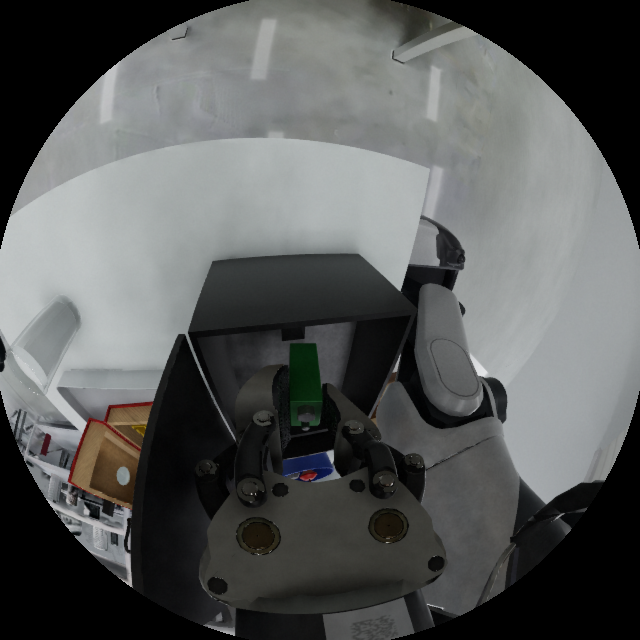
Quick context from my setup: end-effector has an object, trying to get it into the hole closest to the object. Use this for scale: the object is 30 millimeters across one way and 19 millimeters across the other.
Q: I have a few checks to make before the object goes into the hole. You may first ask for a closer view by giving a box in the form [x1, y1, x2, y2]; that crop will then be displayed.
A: [230, 270, 400, 440]
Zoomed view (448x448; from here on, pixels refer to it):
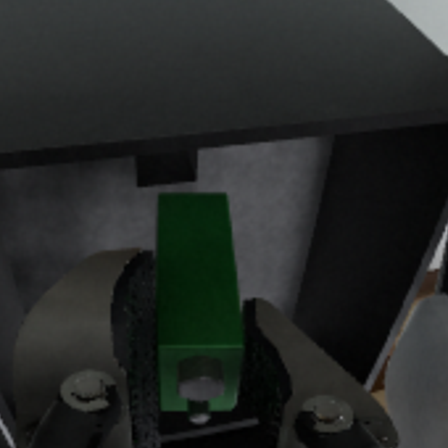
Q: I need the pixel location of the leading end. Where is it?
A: (191, 229)
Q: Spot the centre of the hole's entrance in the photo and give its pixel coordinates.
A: (167, 147)
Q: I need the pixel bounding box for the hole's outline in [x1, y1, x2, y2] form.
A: [133, 103, 200, 188]
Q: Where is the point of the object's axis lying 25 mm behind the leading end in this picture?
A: (194, 298)
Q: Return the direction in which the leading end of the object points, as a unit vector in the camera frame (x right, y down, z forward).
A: [-0.09, -0.58, 0.81]
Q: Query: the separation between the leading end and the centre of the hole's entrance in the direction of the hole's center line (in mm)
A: 35.8
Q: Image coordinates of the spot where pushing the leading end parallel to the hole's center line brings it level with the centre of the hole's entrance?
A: (168, 151)
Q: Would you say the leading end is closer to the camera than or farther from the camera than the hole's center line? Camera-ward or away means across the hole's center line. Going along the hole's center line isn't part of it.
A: Farther
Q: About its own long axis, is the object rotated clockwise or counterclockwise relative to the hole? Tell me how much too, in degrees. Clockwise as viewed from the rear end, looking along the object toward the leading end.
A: 0°
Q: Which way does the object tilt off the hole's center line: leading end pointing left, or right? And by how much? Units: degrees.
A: 10° right
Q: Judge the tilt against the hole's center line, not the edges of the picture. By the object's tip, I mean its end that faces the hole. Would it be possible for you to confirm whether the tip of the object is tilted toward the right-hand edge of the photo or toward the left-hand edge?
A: It is tilted toward the right-hand edge.
